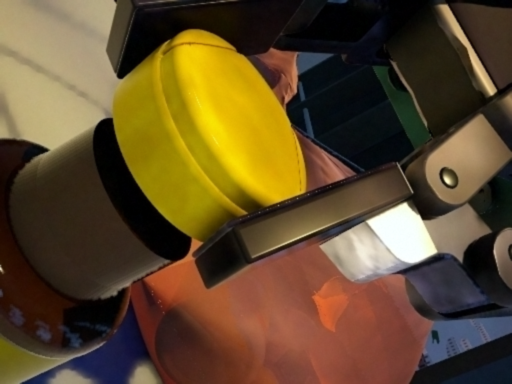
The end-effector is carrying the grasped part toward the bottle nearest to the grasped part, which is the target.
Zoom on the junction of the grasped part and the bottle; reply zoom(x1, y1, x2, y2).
zoom(50, 0, 340, 290)
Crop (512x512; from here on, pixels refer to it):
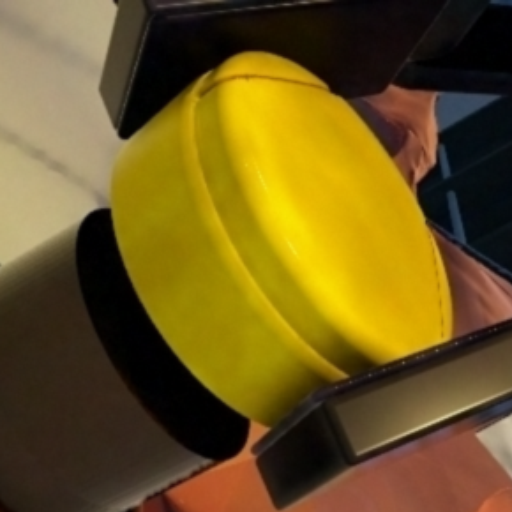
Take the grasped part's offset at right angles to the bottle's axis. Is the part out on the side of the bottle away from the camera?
Yes
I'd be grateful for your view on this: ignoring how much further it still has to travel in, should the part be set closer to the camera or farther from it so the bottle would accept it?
closer
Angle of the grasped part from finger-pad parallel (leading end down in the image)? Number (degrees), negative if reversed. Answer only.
-1
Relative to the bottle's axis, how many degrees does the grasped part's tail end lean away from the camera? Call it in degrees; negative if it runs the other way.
-13
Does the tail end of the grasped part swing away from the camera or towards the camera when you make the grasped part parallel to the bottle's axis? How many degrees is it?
13° away
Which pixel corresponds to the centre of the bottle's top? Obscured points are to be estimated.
[171, 332]
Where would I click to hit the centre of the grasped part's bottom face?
[246, 274]
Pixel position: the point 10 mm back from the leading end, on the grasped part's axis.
[312, 232]
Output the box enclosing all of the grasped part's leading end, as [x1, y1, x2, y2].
[111, 124, 353, 433]
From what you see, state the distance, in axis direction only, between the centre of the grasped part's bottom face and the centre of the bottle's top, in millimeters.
10.5
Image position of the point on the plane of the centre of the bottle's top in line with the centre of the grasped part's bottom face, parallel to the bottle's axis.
[172, 315]
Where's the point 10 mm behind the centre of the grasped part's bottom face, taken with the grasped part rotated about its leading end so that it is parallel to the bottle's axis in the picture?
[321, 233]
